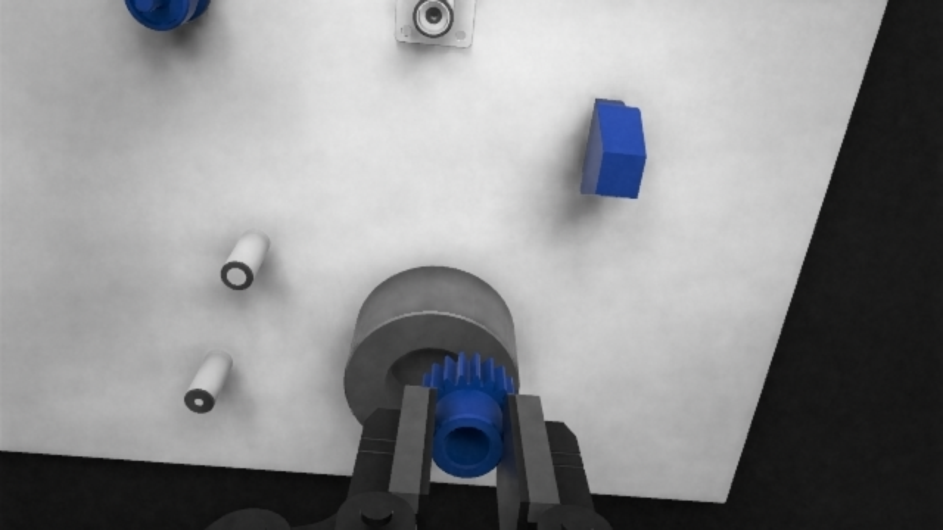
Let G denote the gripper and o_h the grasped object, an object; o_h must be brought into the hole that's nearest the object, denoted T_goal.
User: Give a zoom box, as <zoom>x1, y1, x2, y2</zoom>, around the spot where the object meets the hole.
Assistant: <zoom>340, 220, 650, 530</zoom>
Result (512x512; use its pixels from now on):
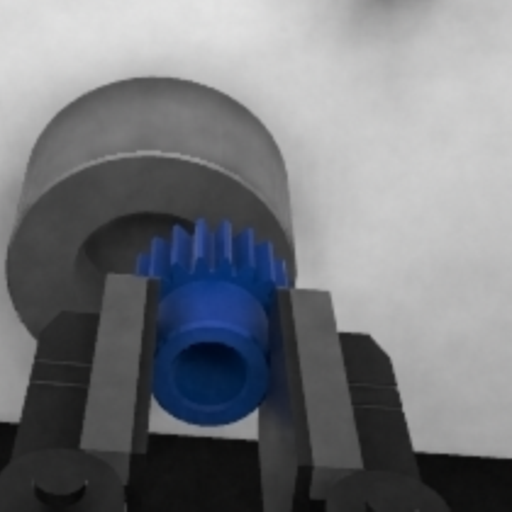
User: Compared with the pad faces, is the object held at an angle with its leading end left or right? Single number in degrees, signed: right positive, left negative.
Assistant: 0
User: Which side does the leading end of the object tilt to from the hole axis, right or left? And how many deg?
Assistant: 0 degrees
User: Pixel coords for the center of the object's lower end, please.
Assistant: (209,290)
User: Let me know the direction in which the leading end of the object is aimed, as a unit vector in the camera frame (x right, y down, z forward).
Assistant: [-0.01, -0.36, 0.93]
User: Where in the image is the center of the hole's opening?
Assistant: (151,278)
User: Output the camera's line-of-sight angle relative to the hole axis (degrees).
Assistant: 36 degrees
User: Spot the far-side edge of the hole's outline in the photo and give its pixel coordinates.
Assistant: (149,341)
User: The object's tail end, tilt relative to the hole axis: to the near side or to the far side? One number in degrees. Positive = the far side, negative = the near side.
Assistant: -6
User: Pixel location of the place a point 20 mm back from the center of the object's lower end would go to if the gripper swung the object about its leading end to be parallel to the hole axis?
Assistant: (209,386)
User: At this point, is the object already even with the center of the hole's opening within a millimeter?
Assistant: No
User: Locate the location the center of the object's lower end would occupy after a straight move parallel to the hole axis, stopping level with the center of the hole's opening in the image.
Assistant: (209,237)
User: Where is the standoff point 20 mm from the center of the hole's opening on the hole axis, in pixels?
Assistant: (145,364)
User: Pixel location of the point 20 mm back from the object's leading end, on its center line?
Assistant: (209,372)
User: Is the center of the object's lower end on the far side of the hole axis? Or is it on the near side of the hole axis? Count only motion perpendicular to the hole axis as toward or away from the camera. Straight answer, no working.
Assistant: Near side
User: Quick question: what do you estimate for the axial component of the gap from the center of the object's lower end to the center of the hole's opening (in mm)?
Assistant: 13.1 mm
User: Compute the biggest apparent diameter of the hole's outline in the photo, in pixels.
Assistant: 159 px
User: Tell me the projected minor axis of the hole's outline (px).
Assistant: 128 px
